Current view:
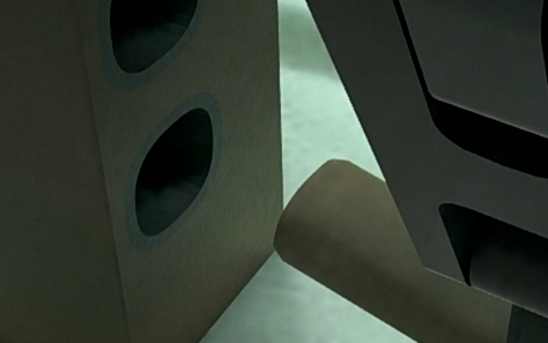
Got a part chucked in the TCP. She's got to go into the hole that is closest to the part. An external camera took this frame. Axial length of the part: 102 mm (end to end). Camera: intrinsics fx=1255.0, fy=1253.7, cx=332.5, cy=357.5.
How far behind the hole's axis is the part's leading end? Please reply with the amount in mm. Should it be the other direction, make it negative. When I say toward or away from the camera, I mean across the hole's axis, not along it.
-1
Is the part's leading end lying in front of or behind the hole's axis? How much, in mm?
1 mm in front
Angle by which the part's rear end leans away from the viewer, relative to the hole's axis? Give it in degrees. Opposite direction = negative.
+5
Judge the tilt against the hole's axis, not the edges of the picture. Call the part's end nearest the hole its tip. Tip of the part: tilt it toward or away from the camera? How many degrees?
Away, 5°
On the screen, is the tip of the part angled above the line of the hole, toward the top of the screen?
Yes
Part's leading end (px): x=305, y=203
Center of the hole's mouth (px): x=175, y=172
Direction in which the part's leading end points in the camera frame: [-0.83, -0.52, 0.20]
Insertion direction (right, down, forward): [-0.89, -0.35, 0.31]
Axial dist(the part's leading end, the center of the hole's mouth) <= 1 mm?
No
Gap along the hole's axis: 22 mm
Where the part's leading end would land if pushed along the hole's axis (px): x=175, y=158
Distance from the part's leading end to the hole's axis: 2 mm
